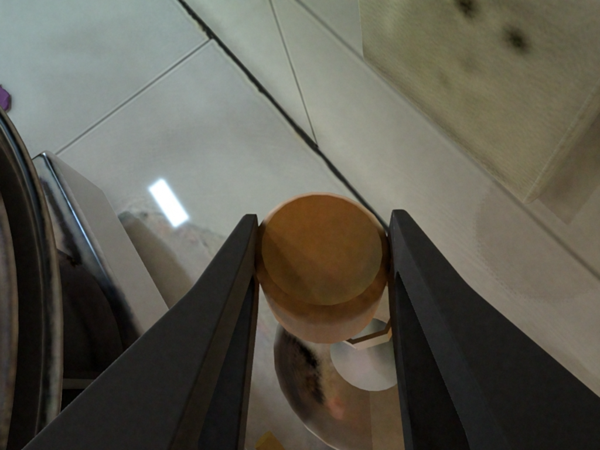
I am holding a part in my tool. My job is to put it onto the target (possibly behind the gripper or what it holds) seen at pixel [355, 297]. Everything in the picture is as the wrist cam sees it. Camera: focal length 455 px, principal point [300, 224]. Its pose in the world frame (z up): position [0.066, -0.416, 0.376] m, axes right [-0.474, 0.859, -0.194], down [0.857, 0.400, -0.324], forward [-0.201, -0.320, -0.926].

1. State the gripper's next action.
Swing the part's upper end 11 degrees left and 7 degrees down in the image, pivoting on its bottom. Move the part 8.7 mm right and 1.6 mm down in the image. Then slide it straight on.
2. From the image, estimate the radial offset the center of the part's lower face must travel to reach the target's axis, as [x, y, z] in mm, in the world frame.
[-2.9, 8.4, 0.0]
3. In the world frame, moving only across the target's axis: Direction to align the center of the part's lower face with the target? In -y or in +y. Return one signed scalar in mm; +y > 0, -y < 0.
8.4
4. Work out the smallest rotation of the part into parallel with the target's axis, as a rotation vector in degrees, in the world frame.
[7, 12, 0]
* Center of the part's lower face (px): [322, 286]
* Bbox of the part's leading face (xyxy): [265, 234, 380, 343]
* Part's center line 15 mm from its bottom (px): [325, 267]
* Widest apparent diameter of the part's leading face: 116 px
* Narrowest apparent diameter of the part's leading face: 108 px
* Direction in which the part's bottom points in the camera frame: [0.00, 0.44, 0.90]
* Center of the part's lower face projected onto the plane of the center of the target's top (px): [327, 293]
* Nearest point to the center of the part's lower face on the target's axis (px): [352, 290]
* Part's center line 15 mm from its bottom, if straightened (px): [314, 274]
